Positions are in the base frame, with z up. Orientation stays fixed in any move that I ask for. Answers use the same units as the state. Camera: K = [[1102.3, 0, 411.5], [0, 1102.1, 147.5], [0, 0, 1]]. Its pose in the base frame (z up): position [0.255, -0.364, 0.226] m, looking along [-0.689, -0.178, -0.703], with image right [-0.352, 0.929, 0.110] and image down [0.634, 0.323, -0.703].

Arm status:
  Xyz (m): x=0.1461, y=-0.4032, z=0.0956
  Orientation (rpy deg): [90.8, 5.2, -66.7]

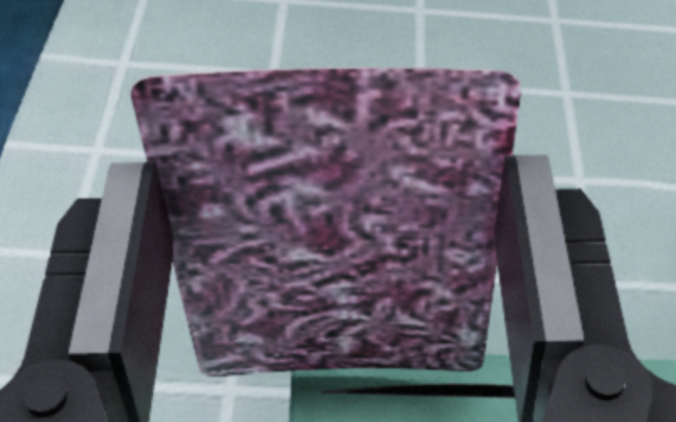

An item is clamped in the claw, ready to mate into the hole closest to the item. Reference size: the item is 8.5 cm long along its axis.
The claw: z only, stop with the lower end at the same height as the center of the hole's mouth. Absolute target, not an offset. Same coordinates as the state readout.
x=0.1461, y=-0.4032, z=0.0932
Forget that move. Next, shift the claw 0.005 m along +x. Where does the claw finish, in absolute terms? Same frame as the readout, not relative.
x=0.1511, y=-0.4032, z=0.0956
